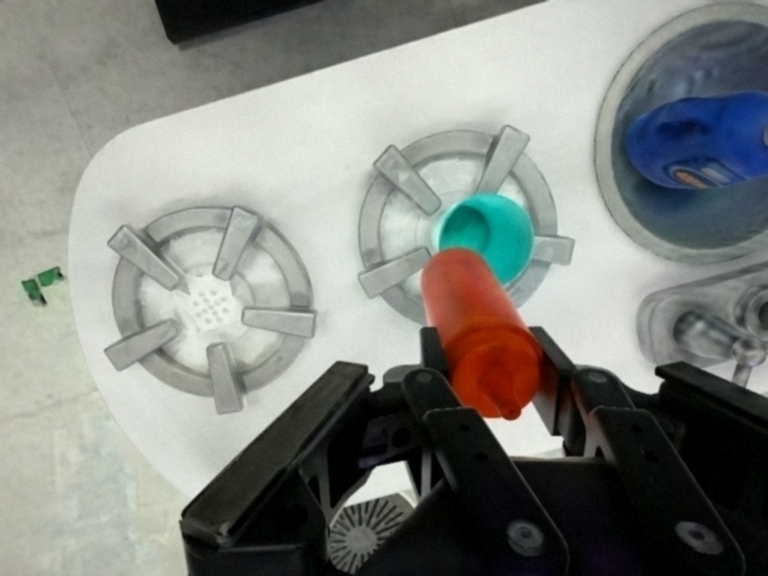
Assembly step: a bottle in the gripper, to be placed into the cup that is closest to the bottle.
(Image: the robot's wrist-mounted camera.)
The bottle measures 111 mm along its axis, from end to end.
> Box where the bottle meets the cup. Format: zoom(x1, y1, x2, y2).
zoom(300, 160, 600, 460)
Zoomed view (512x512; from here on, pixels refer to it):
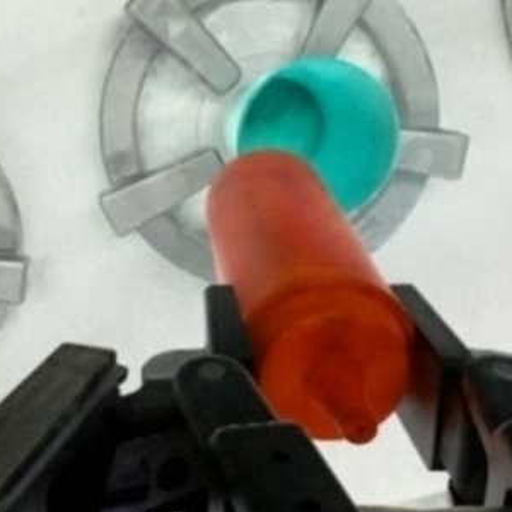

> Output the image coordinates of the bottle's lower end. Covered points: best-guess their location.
[266, 206]

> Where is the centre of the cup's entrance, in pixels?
[318, 141]

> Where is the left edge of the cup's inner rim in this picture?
[240, 141]

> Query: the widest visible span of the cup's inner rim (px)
159

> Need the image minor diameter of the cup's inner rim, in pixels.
151

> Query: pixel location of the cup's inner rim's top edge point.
[321, 61]

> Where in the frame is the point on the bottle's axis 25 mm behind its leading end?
[278, 235]

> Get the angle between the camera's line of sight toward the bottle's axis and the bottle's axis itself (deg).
20

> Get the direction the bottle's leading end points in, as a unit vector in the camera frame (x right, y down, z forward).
[0.02, -0.33, 0.94]

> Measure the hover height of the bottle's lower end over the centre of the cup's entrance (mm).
4.0

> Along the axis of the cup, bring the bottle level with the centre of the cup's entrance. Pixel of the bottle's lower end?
[263, 203]

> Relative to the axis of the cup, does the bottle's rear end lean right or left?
left

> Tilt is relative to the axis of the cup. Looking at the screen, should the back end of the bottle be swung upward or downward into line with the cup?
upward

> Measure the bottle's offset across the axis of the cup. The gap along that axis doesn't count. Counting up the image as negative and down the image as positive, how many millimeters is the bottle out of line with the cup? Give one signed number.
+18.6 mm
